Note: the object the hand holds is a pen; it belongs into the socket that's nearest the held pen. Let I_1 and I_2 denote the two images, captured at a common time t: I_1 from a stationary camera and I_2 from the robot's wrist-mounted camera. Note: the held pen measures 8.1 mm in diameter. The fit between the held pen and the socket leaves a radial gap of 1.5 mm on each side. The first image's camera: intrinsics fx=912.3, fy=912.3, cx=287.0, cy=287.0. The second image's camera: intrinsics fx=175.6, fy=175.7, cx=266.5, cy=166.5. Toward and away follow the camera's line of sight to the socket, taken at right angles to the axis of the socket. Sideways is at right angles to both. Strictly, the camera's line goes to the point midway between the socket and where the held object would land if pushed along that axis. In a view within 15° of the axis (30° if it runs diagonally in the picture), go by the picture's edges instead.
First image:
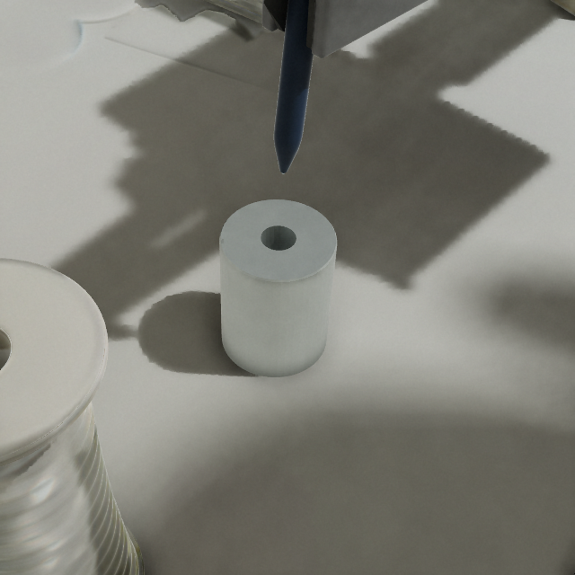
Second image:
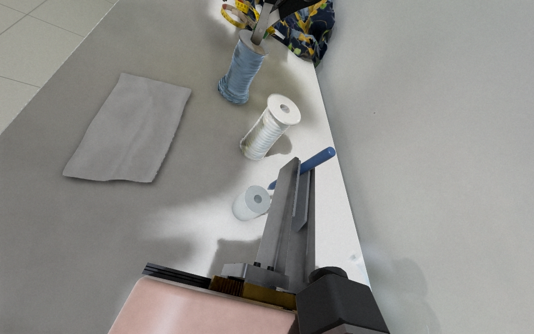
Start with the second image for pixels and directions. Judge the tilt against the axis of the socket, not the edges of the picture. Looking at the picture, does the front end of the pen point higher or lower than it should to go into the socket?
higher

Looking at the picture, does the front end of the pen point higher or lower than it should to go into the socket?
higher

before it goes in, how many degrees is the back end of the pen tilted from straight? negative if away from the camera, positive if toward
+4.3°

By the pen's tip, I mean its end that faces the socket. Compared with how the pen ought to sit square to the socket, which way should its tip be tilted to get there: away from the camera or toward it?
Toward it

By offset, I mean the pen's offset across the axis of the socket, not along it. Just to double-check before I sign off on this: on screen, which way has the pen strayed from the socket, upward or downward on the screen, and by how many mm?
Upward, 3.1 mm
